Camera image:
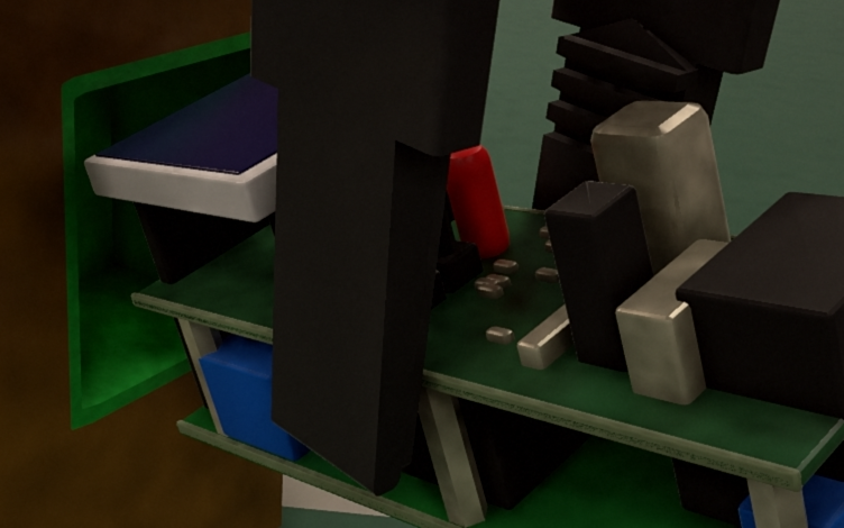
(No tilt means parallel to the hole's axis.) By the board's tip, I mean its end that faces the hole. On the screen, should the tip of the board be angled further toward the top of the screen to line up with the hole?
Yes
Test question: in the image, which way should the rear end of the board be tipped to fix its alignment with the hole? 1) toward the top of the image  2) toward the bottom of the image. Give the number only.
2
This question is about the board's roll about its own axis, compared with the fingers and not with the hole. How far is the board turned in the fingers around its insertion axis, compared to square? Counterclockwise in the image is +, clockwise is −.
14°
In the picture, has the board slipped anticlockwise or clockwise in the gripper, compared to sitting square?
anticlockwise
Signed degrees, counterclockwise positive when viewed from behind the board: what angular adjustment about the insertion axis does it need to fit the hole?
-13
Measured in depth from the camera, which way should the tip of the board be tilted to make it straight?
Toward the camera
